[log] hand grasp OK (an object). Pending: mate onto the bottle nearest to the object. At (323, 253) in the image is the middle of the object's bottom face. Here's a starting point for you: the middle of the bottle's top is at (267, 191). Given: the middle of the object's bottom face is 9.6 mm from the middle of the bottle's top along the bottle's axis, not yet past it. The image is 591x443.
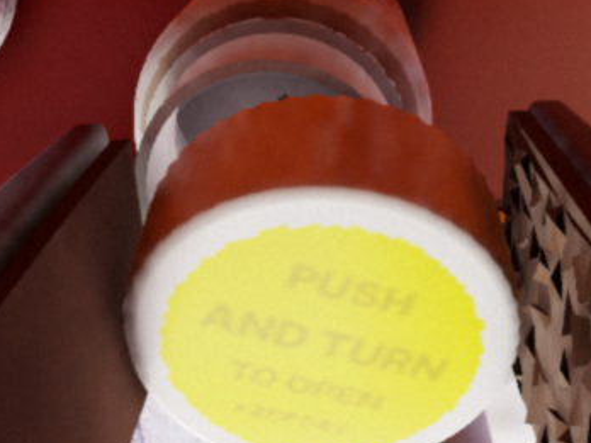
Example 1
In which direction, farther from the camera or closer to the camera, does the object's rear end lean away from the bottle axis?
farther

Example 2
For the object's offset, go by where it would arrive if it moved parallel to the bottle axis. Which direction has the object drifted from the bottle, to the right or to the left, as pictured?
It has drifted to the right.

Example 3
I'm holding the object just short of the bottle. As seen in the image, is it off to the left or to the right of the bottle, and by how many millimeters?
To the right, 6.9 mm

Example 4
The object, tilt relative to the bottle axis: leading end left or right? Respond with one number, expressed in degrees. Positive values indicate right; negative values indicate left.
-2

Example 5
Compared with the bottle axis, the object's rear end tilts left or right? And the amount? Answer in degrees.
right, 2 deg

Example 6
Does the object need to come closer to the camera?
Yes.

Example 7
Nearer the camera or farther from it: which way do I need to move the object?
Nearer the camera.
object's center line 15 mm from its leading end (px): (321, 355)
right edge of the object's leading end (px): (496, 270)
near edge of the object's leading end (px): (348, 95)
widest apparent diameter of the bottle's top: 271 px
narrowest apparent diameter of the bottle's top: 246 px
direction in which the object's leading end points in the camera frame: [-0.06, -0.64, 0.76]
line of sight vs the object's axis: 38 deg
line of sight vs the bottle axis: 23 deg
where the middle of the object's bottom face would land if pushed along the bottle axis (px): (325, 215)
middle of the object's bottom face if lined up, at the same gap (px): (260, 227)
